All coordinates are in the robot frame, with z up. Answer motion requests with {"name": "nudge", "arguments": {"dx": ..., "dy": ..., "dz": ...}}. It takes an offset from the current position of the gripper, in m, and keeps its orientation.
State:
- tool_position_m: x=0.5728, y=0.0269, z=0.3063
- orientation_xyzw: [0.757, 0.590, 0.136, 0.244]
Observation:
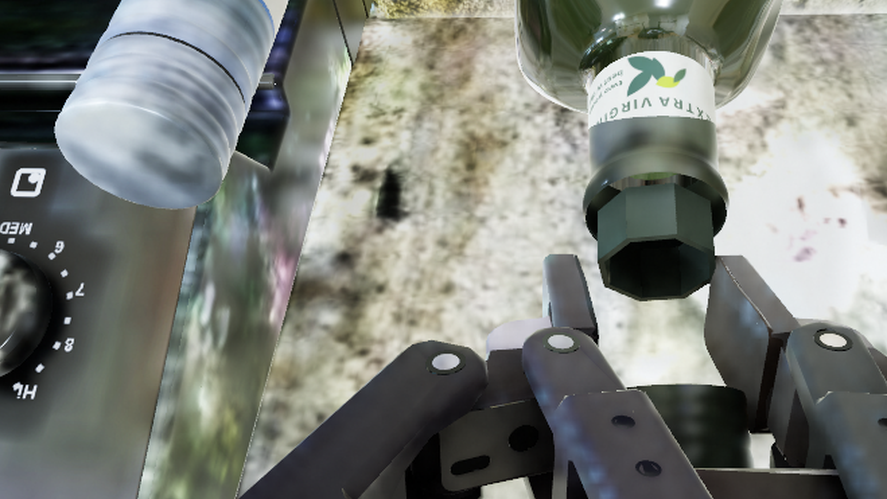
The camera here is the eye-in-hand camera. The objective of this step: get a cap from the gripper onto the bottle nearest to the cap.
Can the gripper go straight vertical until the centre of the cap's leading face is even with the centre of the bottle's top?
{"name": "nudge", "arguments": {"dx": 0.0000, "dy": 0.0000, "dz": -0.0298}}
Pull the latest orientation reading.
[0.757, 0.590, 0.136, 0.244]
